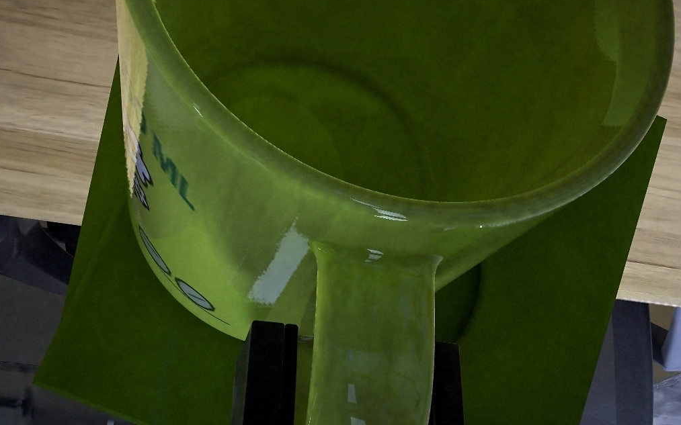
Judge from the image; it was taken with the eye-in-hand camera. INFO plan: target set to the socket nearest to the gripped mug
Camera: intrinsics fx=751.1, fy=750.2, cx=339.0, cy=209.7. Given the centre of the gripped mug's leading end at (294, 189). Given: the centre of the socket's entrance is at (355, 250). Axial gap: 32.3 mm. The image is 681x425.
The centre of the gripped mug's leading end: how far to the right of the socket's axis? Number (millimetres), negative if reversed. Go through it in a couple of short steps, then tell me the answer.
Leading end at (294, 189), socket at (355, 250)
Gap along the axis ≈ 32.3 mm
Pushed straight in, it lands at (285, 213)
Its miss has a component of 70.7 px to the left
Scale that way ≈ 3.3 px/mm
Offset = 70.7 / 3.3 = 21.4 mm
So: -21.4

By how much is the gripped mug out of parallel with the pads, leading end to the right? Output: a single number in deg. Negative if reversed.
-1

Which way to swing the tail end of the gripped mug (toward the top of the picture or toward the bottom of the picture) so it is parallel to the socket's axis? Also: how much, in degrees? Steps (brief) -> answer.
Leading end at (294, 189)
50 mm back along its center line: (342, 95)
If it were straight, that would be at (317, 131)
The difference has a component of 38.0 px toward the top of the picture
At about 4.85 px/mm, that's 38.0 / 4.85 = 7.8 mm
Its tail end leans asin(7.8 / 50) = 9° that way, so its leading end points toward the bottom of the picture
So: 9° down

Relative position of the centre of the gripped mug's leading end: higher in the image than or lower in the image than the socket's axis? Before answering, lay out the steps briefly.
Leading end at (294, 189), socket at (355, 250)
Gap along the axis ≈ 32.3 mm
Pushed straight in, it lands at (285, 213)
Its miss has a component of 35.7 px toward the top of the picture
Scale that way ≈ 3.27 px/mm
Offset = 35.7 / 3.27 = 10.9 mm
So: Higher

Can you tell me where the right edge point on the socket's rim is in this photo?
(492, 253)

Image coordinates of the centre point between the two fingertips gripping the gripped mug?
(343, 349)

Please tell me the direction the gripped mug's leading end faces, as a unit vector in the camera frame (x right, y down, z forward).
[-0.25, 0.35, 0.91]

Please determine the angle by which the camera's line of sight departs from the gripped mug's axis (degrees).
25
